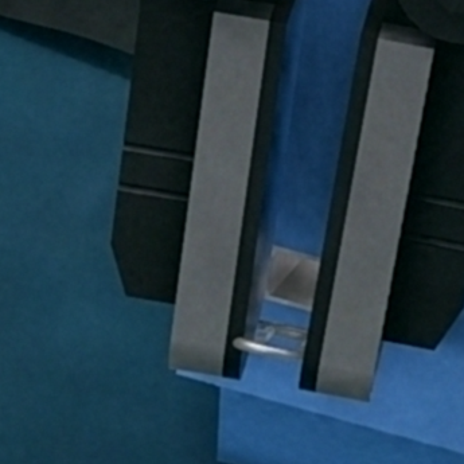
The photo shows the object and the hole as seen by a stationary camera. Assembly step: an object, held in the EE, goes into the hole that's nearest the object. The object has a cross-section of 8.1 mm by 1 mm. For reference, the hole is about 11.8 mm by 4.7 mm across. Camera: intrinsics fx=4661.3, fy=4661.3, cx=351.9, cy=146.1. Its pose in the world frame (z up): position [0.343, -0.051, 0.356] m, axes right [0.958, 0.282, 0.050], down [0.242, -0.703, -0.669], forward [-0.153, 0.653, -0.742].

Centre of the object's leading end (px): (291, 330)
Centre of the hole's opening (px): (323, 286)
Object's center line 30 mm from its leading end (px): (270, 350)
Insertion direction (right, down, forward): [0.21, -0.23, 0.95]
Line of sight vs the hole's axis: 20°
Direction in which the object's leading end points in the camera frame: [0.05, -0.02, 1.00]
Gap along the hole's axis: 10.8 mm
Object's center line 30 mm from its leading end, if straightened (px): (218, 417)
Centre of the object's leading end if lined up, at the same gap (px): (299, 315)
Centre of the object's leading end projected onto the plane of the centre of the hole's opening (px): (315, 301)
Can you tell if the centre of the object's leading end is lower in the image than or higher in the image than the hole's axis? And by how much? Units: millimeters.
Lower, 1.5 mm
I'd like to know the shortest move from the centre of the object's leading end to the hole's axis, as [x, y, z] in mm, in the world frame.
[0.4, 0.9, 1.4]
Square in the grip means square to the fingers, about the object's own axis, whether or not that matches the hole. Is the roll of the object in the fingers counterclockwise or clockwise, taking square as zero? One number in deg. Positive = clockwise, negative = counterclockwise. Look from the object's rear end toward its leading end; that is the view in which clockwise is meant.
1
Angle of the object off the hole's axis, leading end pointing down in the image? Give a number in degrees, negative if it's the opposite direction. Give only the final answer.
12
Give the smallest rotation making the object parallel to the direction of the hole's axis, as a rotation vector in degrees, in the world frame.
[14, -3, -5]
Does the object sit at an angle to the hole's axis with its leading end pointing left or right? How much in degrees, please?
Left, 9°
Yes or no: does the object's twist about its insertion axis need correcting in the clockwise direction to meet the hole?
Yes
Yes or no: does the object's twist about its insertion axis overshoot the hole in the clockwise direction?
No
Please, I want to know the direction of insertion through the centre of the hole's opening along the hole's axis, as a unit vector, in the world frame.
[0.00, 0.84, -0.54]
